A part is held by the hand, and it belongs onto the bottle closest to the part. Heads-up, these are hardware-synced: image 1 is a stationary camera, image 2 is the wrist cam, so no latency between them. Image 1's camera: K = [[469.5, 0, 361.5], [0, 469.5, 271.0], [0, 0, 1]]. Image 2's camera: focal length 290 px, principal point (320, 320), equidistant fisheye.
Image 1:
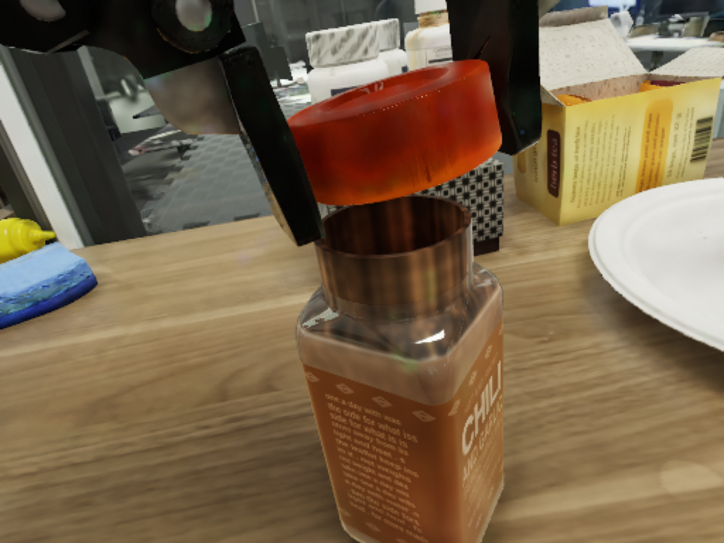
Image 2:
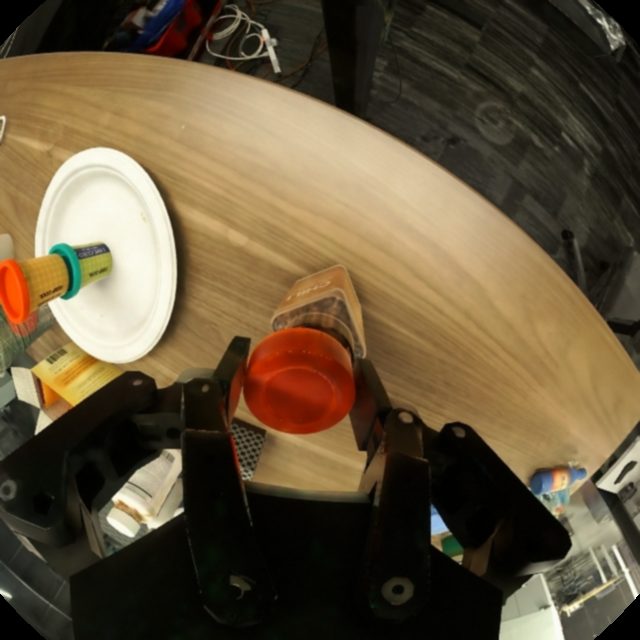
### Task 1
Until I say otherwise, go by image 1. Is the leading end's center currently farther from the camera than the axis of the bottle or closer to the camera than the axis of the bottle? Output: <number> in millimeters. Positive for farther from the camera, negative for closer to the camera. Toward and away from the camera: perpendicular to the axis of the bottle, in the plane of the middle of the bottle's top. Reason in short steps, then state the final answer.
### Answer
Image 1: leading end at (400, 163), bottle at (390, 221)
Image 2: leading end at (299, 373), bottle at (314, 359)
Let g be the gap along the axis, d the offset away from image 1's camera, and s the offset to the right in image 1
s ≈ 3.9 mm
In image 1 it looks 12.6 mm out along the axis: 0.93 g + 0.38 d - 0.01 s = 12.6
In image 2 it looks 6.9 mm out along the axis: 0.49 g + 0.79 d - 0.37 s = 6.9
Solving: g = 12.4 mm, d = 2.9 mm
Final answer: 2.9

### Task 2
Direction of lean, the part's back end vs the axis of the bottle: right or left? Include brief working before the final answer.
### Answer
Leading end at (400, 163)
10 mm back along its center line: (389, 119)
If it were straight, that would be at (395, 117)
The difference has a component of 6.8 px left
At about 4.68 px/mm, that's 6.8 / 4.68 = 1.5 mm
Its back end leans asin(1.5 / 10) = 9° that way, so its leading end points right
Final answer: left
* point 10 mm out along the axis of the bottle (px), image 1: (385, 180)
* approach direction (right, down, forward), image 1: [0.14, 0.87, 0.46]
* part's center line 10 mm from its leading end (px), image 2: (299, 388)
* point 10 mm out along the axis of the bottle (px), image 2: (311, 371)
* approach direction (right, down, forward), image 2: [0.09, -0.36, 0.93]
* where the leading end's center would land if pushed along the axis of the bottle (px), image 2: (303, 359)
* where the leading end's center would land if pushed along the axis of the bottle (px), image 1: (405, 215)
